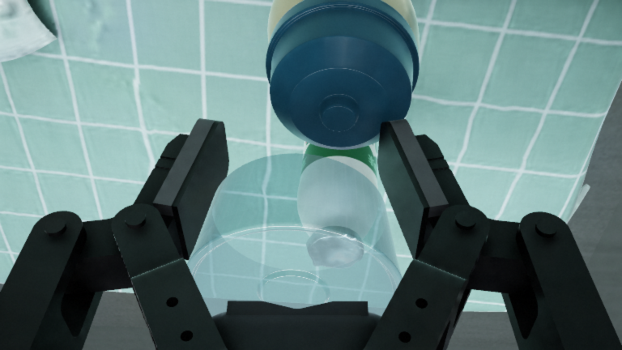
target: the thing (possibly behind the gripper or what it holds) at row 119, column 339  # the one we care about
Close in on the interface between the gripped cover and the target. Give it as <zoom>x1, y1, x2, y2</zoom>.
<zoom>110, 30, 430, 350</zoom>
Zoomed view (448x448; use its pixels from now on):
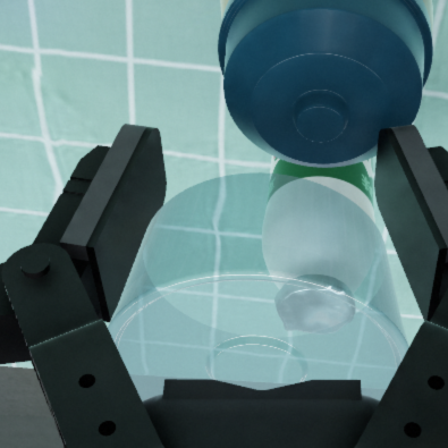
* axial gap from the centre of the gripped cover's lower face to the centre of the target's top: 27.2 mm
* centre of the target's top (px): (320, 125)
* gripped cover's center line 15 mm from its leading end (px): (260, 323)
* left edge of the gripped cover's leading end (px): (142, 255)
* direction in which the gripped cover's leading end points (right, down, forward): [0.04, -0.70, 0.72]
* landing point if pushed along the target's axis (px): (274, 168)
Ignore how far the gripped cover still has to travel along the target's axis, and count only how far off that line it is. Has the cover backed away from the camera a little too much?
Yes
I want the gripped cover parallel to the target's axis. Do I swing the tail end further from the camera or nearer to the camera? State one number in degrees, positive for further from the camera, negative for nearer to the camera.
0.7
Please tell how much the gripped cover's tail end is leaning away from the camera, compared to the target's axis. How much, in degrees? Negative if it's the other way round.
-0.7
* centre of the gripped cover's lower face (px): (264, 262)
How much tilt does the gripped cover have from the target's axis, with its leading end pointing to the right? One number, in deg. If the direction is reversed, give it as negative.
-1.3
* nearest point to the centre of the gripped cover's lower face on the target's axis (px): (316, 219)
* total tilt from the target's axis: 1.4°
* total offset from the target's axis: 16.1 mm
